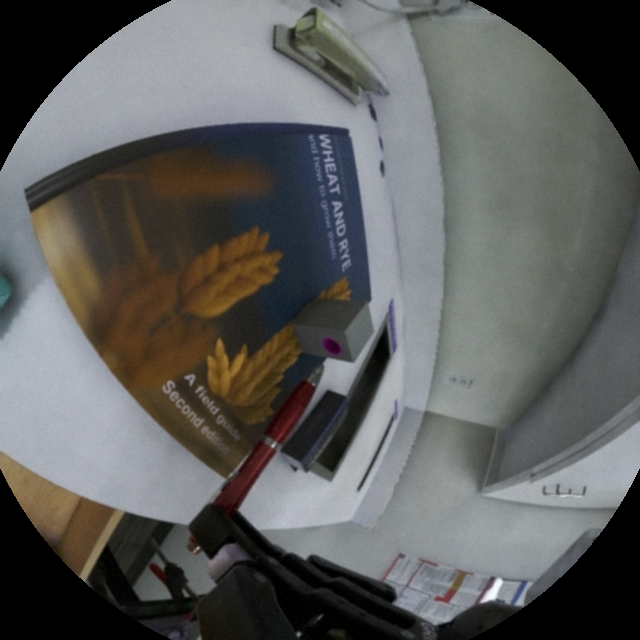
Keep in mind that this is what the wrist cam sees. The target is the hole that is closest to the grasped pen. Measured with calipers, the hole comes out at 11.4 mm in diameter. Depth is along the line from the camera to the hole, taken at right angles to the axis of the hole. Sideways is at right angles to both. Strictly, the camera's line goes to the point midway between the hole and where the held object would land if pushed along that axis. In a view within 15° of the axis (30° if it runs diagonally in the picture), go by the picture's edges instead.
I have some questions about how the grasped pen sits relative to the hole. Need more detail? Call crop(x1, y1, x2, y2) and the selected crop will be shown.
crop(280, 320, 380, 420)
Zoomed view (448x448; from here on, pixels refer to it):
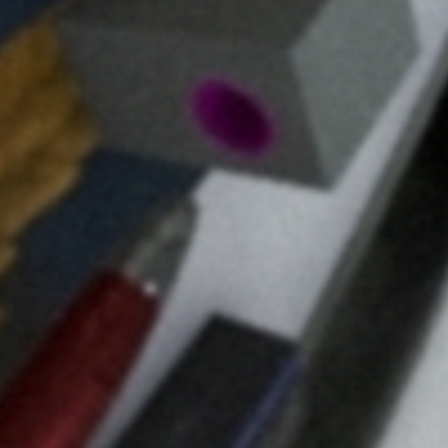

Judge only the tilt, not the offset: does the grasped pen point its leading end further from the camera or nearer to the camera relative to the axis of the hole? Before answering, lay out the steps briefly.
If it were straight, the grasped pen would be seen about 58° from end-on
It's seen about 66° from end-on
Its tail end leans 66 - 58 = 8° further from the camera, so its leading end points nearer to the camera
So: Nearer

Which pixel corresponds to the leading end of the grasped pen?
[188, 200]

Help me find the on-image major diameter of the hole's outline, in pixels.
80 px

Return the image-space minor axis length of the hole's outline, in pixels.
48 px

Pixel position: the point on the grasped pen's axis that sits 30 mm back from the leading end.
[67, 384]

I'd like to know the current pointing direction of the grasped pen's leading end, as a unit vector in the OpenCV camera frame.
[0.50, -0.68, 0.54]

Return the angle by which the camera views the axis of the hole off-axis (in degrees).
53°

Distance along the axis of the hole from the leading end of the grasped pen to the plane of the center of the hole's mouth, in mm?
15.4 mm

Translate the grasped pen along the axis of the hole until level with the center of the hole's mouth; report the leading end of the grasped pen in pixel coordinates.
[244, 127]
